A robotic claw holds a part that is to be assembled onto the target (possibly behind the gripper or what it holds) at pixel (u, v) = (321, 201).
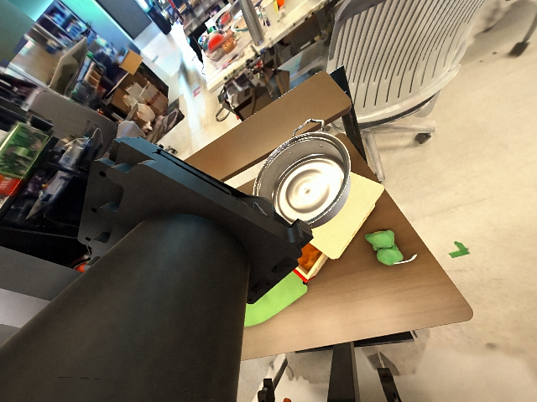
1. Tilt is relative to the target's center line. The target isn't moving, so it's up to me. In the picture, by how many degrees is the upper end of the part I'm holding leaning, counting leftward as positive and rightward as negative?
11°
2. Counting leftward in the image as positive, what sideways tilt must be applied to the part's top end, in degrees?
-11°
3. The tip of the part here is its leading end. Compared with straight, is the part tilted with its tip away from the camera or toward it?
It's tilted with its tip toward the camera.
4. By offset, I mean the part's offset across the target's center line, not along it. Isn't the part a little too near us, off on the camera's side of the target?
Yes
